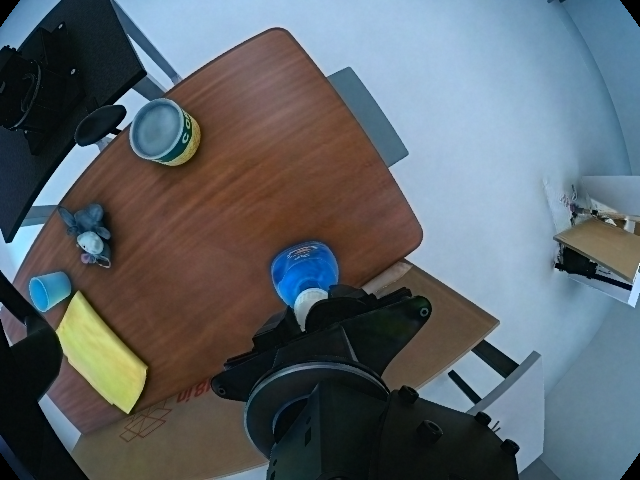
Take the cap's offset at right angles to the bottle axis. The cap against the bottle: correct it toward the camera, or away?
away
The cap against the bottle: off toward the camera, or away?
toward the camera
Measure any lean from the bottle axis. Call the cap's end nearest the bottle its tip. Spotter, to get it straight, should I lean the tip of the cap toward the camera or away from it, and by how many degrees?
Toward the camera, 12°
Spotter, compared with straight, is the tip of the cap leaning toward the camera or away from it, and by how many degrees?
Away from the camera, 12°
